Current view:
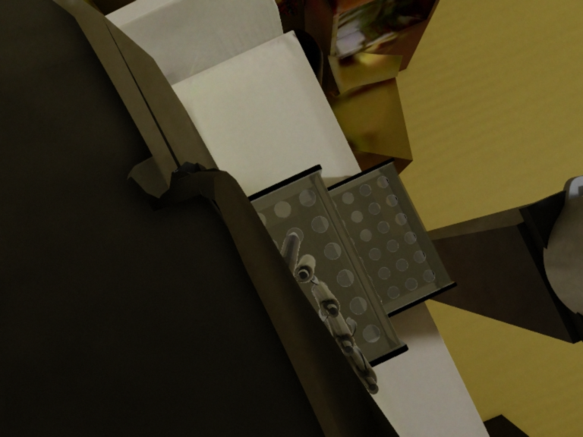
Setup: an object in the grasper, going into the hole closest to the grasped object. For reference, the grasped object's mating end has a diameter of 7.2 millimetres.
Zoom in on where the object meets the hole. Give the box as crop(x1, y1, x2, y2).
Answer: crop(240, 170, 340, 270)
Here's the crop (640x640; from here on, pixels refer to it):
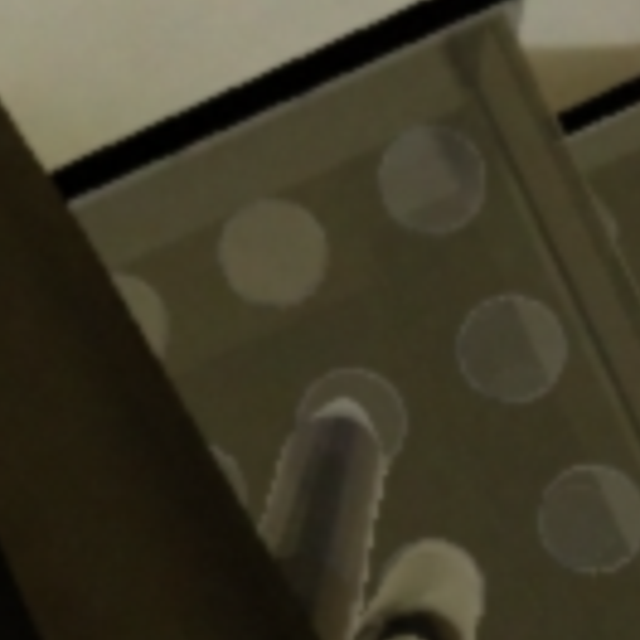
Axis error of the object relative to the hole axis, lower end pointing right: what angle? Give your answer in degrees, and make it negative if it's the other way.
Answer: 2
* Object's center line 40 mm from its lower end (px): (312, 549)
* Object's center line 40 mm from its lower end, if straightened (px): (328, 385)
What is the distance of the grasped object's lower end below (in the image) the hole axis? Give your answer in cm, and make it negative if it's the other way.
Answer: -0.03
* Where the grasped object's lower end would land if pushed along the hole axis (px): (349, 418)
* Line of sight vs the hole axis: 4°
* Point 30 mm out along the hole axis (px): (340, 403)
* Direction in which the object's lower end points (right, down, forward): [0.08, -0.28, 0.96]
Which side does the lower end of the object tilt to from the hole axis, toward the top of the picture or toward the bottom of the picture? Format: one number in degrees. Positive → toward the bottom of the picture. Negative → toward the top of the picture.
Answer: -22
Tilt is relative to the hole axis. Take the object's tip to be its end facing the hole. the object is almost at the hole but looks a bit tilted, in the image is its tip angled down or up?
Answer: its tip is angled up.
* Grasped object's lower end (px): (345, 413)
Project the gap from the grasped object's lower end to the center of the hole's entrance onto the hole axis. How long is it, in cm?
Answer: Hard to tell from nearly end-on: about 0.00 to 1.50 cm. A side view would help.
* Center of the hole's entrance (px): (351, 422)
